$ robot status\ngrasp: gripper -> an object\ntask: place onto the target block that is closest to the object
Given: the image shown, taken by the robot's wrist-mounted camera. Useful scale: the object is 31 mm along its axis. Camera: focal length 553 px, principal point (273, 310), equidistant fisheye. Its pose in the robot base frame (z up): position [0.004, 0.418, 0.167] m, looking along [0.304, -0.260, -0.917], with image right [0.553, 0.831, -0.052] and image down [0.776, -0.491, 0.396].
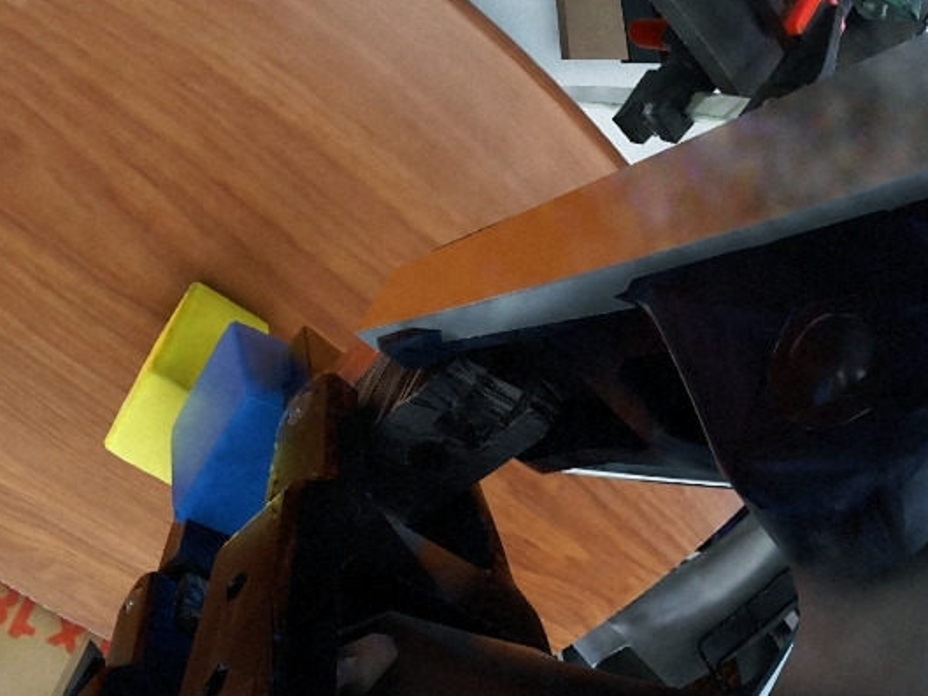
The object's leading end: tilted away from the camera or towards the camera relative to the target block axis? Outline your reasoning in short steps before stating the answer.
Leading end at (260, 400)
10 mm back along its center line: (267, 425)
If it were straight, that would be at (256, 427)
The difference has a component of 3.6 px towards the camera
At about 4.0 px/mm, that's 3.6 / 4.0 = 0.9 mm
Its rear end leans asin(0.9 / 10) = 5° that way, so its leading end points away from the camera
Answer: away
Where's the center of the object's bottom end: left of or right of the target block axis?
right
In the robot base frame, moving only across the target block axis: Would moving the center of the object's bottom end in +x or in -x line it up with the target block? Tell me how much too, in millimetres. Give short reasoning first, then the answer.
Move right ≈ -16.8 mm, along [0.75, 0.67, 0.00]
Move away from the camera ≈ 20.4 mm, along [0.67, -0.75, 0.00]
x: -16.8 × 0.75 + 20.4 × 0.67 = 1.1 mm
Answer: +x, 1.1 mm
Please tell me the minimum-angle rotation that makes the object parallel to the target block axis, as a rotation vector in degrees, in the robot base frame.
[12, -5, 0]
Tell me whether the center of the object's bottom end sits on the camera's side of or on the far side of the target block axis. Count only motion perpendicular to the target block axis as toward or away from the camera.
camera's side
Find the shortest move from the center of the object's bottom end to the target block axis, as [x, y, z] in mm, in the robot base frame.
[1.1, -26.4, 0.0]
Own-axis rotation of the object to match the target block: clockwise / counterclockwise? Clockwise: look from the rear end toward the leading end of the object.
clockwise
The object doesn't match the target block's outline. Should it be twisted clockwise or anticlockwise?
clockwise
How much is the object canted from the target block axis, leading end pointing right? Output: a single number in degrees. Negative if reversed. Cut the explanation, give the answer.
-12
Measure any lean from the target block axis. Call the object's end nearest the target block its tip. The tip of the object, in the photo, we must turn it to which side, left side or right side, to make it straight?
right
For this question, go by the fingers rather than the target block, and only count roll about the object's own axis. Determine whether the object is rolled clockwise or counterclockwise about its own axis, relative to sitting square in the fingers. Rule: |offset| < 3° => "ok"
counterclockwise
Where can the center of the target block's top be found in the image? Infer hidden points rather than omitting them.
(174, 441)
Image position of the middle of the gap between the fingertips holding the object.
(284, 425)
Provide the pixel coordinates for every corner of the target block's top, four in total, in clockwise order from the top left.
(147, 368), (256, 430), (199, 502), (100, 449)
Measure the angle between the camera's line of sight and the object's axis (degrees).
32°
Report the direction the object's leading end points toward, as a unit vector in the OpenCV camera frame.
[-0.17, -0.36, 0.92]
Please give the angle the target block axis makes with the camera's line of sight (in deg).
39°
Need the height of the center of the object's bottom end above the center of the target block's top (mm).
4.4 mm
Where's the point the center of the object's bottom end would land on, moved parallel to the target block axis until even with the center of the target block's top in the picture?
(261, 390)
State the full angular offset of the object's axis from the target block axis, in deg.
13°
